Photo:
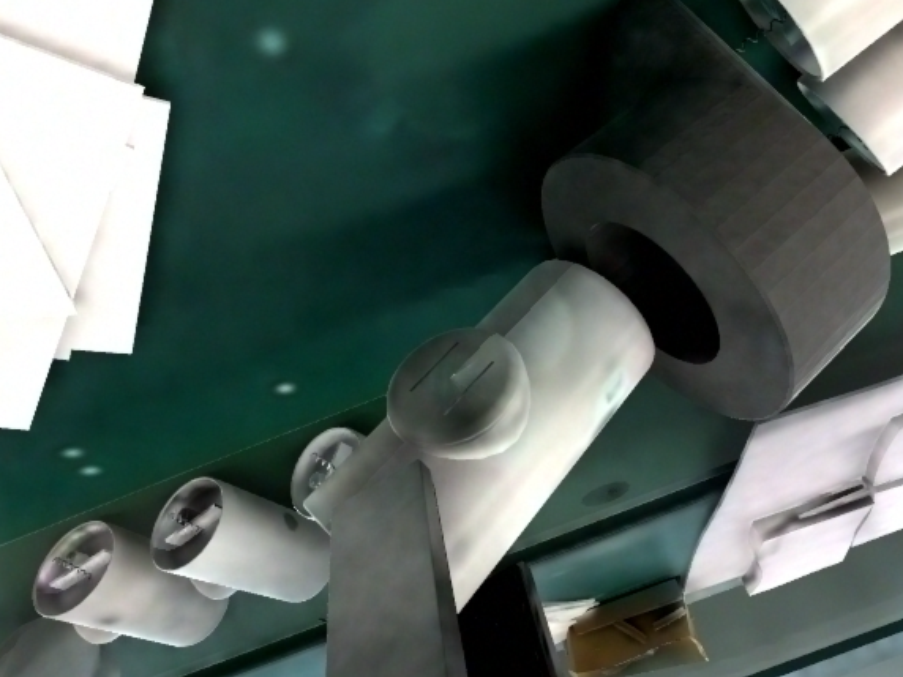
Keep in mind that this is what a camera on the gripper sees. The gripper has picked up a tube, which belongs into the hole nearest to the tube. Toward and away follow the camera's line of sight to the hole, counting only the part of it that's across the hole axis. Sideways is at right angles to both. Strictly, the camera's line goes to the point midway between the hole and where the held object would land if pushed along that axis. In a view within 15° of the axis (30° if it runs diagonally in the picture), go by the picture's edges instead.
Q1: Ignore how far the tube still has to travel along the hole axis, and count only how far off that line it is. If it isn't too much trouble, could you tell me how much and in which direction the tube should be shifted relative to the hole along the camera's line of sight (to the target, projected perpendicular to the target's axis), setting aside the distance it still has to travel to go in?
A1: 27 mm toward the camera

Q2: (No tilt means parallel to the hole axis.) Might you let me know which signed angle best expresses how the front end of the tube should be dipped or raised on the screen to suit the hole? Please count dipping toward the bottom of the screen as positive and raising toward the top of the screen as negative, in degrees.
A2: +8°

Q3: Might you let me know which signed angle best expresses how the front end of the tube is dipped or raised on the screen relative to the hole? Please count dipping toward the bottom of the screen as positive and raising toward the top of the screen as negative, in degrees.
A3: -8°

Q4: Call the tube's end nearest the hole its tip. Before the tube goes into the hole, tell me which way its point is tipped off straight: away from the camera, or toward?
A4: Away

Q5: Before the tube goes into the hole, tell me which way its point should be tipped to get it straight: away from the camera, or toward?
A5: Toward
